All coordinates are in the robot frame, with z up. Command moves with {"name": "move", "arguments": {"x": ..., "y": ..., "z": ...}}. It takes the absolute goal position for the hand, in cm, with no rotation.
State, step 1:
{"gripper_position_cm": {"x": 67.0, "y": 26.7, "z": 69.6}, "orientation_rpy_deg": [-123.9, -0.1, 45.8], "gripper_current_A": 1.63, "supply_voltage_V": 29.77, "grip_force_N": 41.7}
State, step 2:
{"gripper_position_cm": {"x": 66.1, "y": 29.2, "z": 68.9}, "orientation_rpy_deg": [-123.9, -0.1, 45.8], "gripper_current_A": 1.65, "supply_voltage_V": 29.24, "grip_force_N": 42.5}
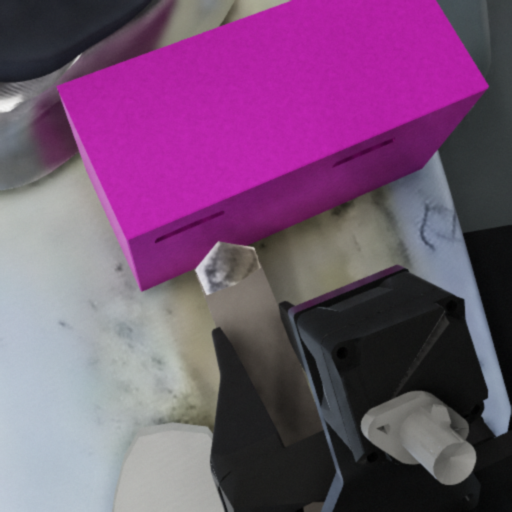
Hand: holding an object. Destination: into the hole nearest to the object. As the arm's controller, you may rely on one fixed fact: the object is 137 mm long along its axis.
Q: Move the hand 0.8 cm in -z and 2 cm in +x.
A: {"name": "move", "arguments": {"x": 68.1, "y": 29.2, "z": 68.1}}
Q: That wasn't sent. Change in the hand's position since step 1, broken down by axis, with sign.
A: {"x": -0.9, "y": 2.5, "z": -0.7}
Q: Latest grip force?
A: 42.5 N
